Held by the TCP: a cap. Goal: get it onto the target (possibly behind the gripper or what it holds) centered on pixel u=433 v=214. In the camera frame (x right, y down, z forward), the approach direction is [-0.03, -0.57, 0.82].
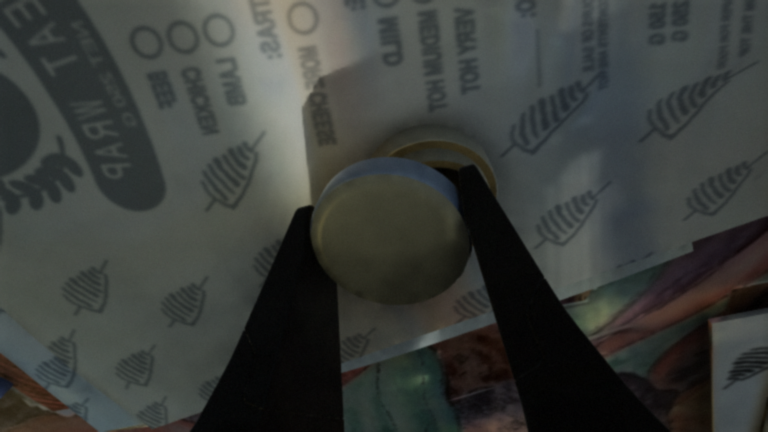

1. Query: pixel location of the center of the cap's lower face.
(392, 226)
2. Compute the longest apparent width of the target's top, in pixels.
122
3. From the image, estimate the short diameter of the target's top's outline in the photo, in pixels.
99
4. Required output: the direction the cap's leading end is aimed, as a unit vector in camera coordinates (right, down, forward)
[0.14, -0.53, 0.84]
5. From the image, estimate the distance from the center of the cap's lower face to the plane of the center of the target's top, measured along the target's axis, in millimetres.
10.5
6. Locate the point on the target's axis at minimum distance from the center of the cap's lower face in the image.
(438, 237)
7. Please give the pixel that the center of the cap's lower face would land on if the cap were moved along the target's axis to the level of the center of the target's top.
(391, 203)
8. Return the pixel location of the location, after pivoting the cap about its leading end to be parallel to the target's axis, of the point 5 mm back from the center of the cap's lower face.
(393, 238)
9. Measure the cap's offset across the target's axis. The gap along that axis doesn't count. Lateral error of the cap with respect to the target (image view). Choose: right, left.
Left
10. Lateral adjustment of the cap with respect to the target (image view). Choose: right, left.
Right
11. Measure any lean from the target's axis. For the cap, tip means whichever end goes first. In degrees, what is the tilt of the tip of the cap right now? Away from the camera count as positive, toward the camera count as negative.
+4.3°
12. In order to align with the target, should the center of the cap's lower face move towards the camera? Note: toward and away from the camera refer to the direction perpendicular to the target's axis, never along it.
No
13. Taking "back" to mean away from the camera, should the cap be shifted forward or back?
back
